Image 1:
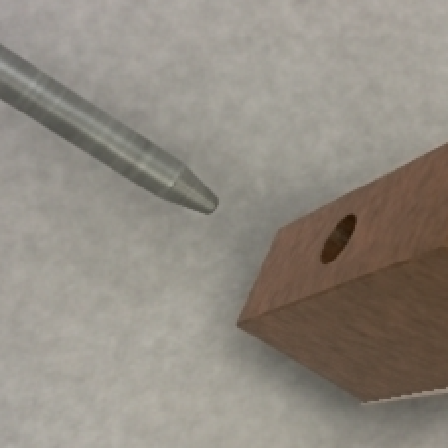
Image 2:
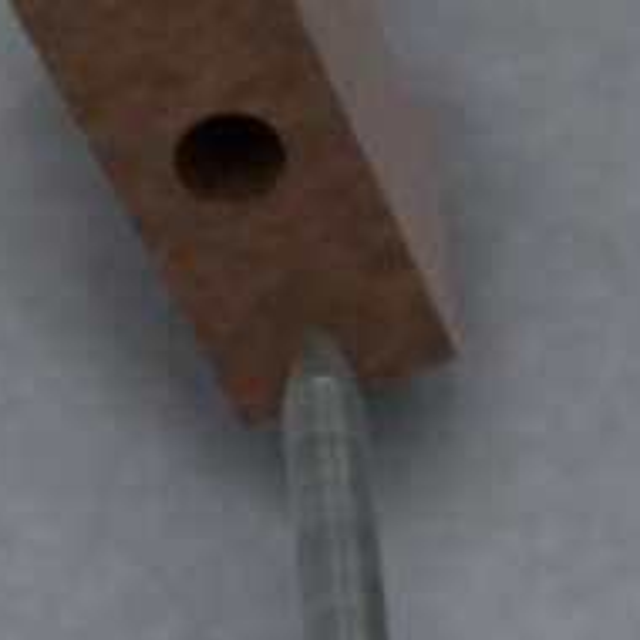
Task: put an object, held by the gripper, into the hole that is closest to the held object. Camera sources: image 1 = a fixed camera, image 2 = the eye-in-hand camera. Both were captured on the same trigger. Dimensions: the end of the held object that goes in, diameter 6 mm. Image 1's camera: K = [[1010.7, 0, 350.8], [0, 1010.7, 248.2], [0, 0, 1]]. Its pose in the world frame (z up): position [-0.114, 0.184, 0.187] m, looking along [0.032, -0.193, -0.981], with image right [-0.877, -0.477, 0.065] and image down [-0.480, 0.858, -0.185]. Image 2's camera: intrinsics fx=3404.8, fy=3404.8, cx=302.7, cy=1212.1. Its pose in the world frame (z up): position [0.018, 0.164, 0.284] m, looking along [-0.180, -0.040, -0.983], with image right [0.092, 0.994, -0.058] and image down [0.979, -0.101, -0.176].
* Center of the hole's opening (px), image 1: [338, 239]
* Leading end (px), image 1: [214, 207]
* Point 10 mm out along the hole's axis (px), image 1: [282, 202]
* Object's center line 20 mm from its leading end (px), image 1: [90, 128]
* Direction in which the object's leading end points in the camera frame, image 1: [0.78, 0.51, 0.36]
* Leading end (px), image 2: [317, 342]
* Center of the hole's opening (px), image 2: [230, 158]
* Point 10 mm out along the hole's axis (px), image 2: [236, 247]
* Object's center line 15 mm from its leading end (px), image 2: [331, 487]
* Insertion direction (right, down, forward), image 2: [-0.06, -0.83, 0.55]
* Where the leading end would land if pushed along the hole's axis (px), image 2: [302, 188]
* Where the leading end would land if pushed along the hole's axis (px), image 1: [311, 269]
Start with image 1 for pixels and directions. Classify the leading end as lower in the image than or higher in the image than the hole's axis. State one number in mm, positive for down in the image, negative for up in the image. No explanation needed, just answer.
5.8
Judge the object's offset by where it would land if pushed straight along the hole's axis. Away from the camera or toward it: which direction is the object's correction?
Toward the camera.
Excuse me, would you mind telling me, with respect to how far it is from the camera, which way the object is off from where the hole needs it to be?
Too far from the camera
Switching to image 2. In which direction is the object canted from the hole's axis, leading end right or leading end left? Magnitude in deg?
0 deg
